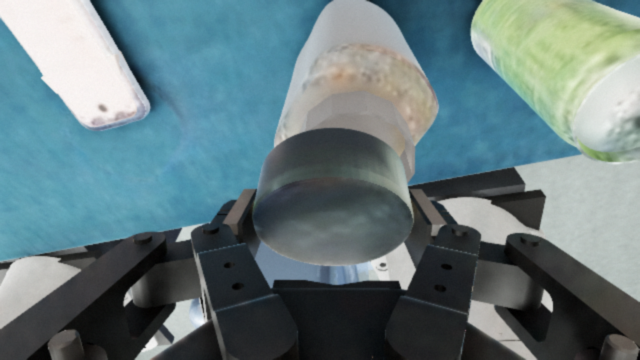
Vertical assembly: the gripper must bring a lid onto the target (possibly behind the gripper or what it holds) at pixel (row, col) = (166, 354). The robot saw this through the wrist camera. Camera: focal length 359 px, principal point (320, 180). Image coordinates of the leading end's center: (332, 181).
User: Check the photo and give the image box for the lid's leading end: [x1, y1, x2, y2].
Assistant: [261, 127, 404, 221]
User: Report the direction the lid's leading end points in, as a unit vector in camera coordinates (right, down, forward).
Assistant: [0.02, -0.76, 0.65]
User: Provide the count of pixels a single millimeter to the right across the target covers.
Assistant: 2.2
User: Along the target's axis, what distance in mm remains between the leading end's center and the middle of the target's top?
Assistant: 12 mm
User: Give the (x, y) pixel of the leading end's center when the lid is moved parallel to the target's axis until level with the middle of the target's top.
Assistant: (332, 165)
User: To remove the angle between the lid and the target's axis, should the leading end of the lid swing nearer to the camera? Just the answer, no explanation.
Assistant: no
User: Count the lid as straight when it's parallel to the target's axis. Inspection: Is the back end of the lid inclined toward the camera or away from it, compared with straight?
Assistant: The back end is inclined 12° away from the camera.
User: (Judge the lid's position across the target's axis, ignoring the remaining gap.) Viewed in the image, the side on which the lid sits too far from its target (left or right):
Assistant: Left
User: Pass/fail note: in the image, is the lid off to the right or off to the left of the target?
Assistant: Off to the left
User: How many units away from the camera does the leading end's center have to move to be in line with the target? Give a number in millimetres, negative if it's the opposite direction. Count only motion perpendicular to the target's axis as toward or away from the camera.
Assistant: 1
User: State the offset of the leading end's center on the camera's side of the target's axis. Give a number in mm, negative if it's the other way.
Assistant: 1
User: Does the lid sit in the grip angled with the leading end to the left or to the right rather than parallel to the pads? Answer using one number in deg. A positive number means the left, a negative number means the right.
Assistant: 0
